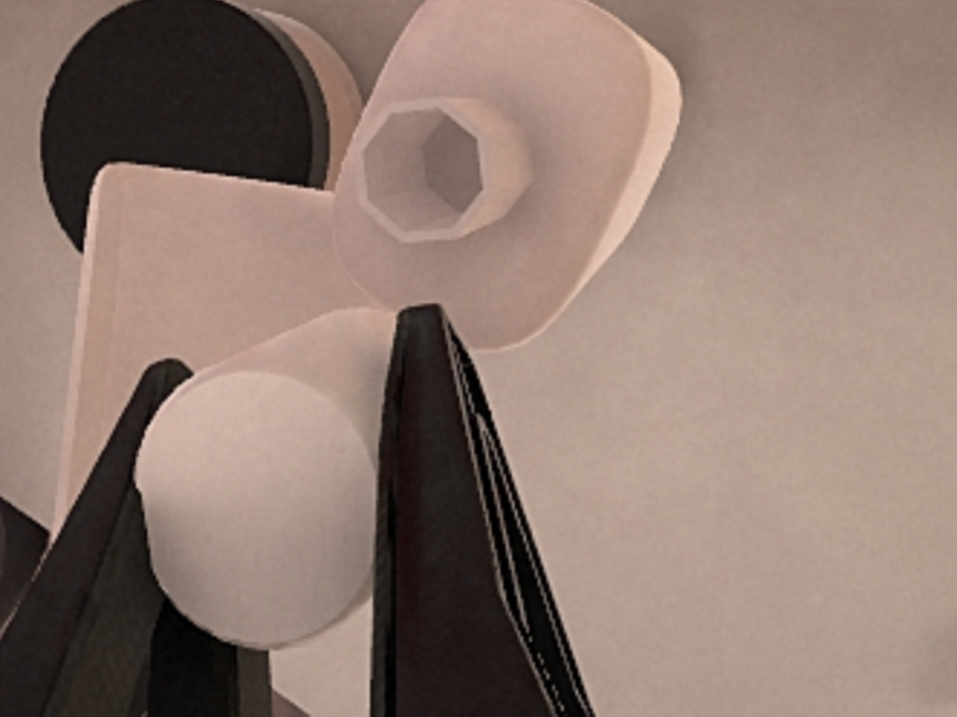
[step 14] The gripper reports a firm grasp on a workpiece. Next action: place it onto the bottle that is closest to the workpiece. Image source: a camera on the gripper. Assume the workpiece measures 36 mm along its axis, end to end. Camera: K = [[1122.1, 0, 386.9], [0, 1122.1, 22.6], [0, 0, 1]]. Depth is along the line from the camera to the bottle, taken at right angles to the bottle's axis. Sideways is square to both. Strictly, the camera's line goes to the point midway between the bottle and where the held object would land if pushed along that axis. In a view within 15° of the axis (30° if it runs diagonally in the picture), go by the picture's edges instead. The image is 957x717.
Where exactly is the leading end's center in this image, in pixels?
[362, 418]
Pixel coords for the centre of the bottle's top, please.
[421, 170]
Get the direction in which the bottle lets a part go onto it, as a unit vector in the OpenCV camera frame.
[0.29, 0.08, 0.95]
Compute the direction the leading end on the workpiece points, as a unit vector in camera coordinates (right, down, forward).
[0.24, 0.13, 0.96]
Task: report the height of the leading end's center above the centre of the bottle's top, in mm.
20 mm
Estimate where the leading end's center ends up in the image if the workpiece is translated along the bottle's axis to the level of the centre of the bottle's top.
[409, 380]
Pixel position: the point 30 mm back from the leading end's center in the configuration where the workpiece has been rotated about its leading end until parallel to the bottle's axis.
[261, 502]
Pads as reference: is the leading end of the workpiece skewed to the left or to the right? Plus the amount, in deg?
right, 2 degrees
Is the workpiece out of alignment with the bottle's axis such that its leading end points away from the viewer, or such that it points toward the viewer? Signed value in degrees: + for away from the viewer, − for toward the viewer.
+4
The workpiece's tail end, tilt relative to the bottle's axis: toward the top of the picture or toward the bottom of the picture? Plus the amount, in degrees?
up, 1 degree
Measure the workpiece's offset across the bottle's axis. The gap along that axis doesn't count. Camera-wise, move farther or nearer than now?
Nearer
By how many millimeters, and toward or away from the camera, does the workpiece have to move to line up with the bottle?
15 mm toward the camera.
